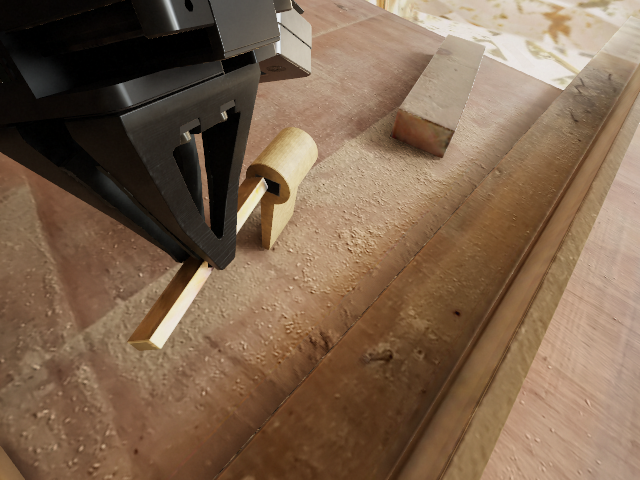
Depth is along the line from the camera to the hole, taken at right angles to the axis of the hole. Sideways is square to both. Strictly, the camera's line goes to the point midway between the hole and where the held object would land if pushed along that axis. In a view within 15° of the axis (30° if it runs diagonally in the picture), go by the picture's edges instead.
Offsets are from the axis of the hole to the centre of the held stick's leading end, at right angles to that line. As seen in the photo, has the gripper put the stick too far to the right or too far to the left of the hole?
It has put it too far to the left.
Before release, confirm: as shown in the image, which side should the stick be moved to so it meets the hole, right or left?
Right
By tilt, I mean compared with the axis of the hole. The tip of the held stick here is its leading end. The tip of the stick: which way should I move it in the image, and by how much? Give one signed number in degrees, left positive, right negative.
-3.5°
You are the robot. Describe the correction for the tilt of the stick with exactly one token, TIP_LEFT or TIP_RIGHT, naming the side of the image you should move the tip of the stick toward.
TIP_RIGHT
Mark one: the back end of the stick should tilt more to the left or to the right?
left
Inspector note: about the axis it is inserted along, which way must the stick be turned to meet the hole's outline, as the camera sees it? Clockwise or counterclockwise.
clockwise
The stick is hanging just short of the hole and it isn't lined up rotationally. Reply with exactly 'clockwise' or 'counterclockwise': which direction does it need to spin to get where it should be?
clockwise
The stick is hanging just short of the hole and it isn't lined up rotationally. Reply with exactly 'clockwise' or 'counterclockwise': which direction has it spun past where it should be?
counterclockwise
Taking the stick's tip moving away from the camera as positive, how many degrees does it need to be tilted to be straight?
-3.3°
